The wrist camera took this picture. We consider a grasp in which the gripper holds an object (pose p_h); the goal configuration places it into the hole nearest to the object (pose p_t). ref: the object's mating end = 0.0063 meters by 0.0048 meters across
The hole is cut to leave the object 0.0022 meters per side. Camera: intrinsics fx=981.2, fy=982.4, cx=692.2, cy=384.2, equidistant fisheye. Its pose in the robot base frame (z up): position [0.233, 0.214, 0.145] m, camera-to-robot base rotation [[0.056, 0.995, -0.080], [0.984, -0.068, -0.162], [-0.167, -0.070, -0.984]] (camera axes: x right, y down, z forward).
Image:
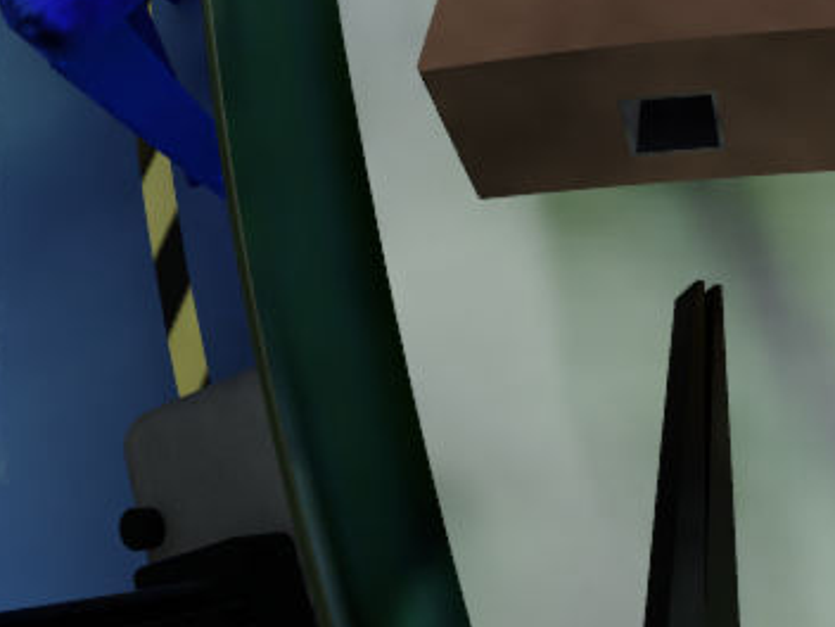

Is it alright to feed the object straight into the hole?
Not yet. Tilt the object's tail end 5° nearer to the camera, pivoting on its leading end. Twist it 37° anticlockwise, as seen from its tail end. Shift the object 3.4 mm to the left and 3.8 mm further from the camera. Then guide it straight in.
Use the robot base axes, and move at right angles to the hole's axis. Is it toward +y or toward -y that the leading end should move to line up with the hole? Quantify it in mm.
4.2 mm -y
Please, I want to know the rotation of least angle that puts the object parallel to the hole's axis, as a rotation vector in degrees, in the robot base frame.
[0, -5, 1]
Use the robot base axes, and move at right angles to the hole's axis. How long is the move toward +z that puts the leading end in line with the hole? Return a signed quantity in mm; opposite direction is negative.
-2.8
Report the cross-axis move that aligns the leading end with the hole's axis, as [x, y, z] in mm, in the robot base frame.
[1.3, -4.2, -2.8]
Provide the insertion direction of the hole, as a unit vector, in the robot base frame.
[-0.91, 0.00, -0.42]
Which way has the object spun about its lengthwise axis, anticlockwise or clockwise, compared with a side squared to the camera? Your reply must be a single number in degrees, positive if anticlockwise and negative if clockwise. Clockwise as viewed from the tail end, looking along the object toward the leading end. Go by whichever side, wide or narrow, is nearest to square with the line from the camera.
-29
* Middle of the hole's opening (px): (672, 124)
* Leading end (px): (698, 292)
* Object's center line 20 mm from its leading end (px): (694, 480)
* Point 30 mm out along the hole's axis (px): (663, 334)
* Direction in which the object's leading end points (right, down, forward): [0.02, -0.91, 0.41]
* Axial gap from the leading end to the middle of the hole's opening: 27.2 mm
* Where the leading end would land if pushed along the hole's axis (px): (702, 103)
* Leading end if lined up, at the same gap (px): (664, 312)
